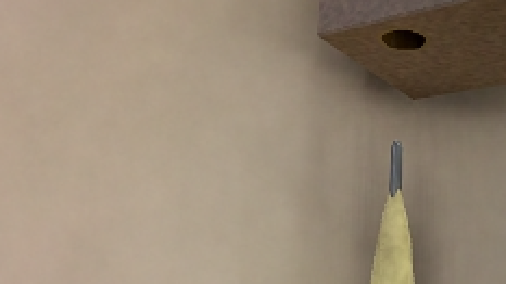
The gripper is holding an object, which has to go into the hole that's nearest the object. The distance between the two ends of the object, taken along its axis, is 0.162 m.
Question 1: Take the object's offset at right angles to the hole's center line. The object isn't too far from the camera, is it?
Yes, it is.
